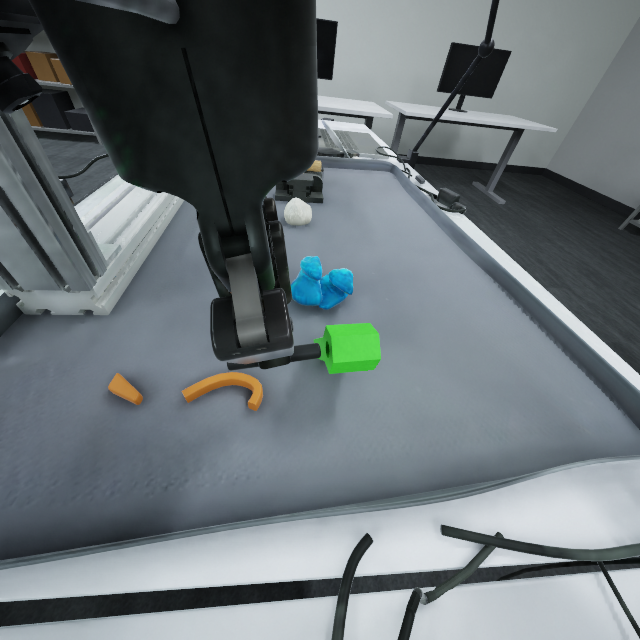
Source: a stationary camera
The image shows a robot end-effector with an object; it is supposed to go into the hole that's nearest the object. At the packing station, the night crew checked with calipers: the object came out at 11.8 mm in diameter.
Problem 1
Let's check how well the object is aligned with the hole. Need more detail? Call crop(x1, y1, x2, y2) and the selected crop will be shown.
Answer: crop(260, 310, 360, 410)
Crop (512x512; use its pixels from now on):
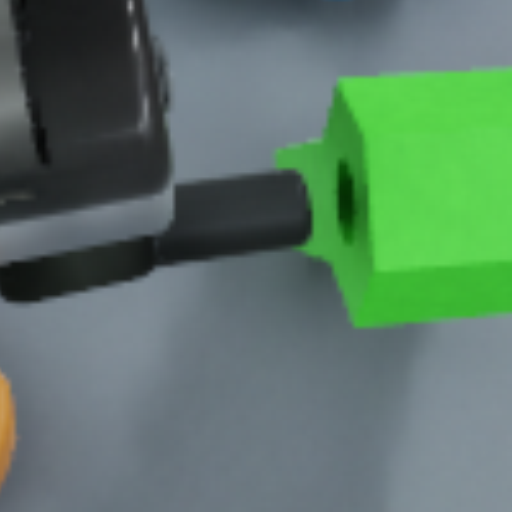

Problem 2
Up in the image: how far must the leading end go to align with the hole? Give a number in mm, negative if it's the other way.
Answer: 0

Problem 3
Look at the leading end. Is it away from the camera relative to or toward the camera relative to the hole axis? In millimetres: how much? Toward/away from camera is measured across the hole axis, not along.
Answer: Can't tell exactly from this view: somewhere between 10 mm toward and 6 mm away. A closer look or another angle would help.

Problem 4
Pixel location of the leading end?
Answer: (306,205)

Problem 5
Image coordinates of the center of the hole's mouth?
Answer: (345,202)

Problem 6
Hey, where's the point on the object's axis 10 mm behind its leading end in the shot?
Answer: (240,214)

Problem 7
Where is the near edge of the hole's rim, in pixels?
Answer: (355,201)

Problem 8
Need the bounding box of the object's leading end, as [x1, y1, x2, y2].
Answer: [297, 167, 315, 244]

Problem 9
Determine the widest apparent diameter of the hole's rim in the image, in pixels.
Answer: 91

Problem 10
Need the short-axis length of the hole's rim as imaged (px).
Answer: 19

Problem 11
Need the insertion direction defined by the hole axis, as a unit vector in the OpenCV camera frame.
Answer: [0.98, -0.05, 0.19]

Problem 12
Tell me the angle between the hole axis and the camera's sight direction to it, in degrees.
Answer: 78

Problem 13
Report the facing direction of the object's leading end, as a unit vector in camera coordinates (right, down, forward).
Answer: [0.97, -0.11, 0.20]

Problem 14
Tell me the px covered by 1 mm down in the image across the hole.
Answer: 6.5

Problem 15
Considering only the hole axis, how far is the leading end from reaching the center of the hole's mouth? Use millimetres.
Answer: 7 mm

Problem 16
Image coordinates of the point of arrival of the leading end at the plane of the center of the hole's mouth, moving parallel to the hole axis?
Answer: (351,202)

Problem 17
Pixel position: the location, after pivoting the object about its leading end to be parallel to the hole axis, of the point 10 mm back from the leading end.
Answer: (240,210)
